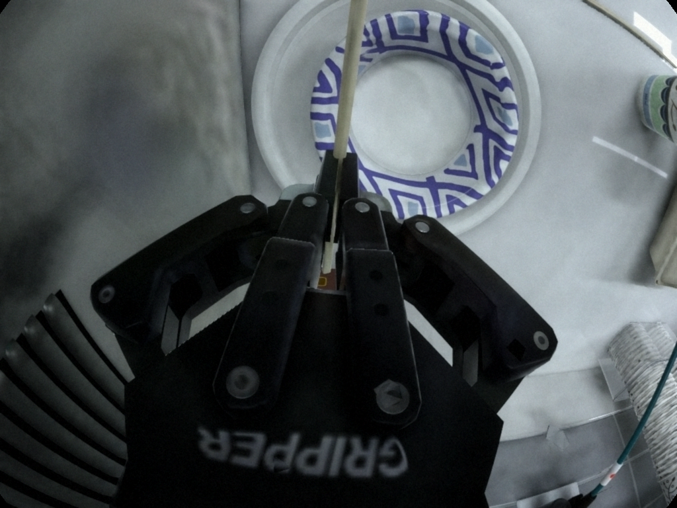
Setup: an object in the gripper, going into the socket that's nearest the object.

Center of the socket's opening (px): [320, 281]
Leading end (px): [326, 270]
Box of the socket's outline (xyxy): [315, 277, 325, 285]
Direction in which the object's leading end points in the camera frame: [-0.08, 0.45, 0.89]
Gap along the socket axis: 15.7 mm
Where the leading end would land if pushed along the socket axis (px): [325, 278]
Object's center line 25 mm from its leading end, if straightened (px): [328, 257]
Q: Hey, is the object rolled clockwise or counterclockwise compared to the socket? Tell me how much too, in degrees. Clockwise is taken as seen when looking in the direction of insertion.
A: Unclear from this view: somewhere between 3° counterclockwise and 36° counterclockwise. A closer look or another angle would help.
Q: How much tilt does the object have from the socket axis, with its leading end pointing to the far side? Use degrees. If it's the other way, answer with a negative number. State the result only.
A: -1
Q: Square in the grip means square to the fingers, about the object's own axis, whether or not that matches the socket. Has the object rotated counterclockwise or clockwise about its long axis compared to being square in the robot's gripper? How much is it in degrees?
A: Can't tell exactly from this view: probably between 15° counterclockwise and 48° counterclockwise. A closer look or another angle would help.
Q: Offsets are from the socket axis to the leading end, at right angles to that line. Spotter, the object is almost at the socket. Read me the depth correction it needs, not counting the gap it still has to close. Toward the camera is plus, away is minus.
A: +3.3 mm
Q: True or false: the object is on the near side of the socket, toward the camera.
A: False
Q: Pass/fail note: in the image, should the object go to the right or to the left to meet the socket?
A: To the left
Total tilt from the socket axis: 1°
